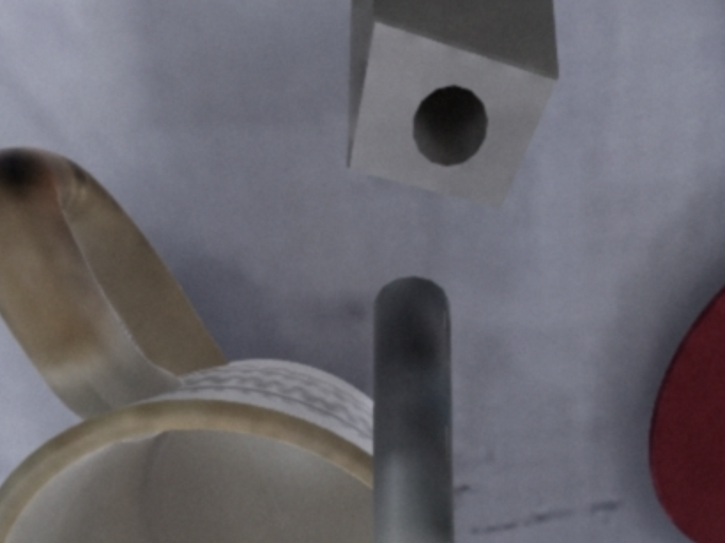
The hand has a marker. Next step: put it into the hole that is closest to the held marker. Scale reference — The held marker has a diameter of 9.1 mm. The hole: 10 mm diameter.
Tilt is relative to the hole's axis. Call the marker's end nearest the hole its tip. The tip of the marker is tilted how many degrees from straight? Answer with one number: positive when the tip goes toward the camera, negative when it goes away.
+4°
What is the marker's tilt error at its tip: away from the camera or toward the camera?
The tip is off by 4° toward the camera.
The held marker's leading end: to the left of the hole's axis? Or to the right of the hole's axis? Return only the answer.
Left
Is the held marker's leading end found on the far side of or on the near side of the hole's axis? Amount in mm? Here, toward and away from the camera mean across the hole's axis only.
3 mm to the near side
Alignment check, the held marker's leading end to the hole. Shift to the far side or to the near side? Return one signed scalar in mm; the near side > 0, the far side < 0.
-3
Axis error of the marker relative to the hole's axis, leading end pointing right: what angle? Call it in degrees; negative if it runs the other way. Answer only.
0
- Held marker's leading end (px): [411, 301]
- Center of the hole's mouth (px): [450, 128]
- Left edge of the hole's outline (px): [412, 130]
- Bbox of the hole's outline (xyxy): [413, 85, 487, 166]
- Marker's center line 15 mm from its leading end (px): [412, 420]
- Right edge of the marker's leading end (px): [450, 300]
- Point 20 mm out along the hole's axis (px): [453, 251]
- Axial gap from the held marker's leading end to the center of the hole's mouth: 30 mm
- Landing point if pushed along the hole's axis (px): [410, 106]
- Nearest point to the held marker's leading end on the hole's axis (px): [454, 319]
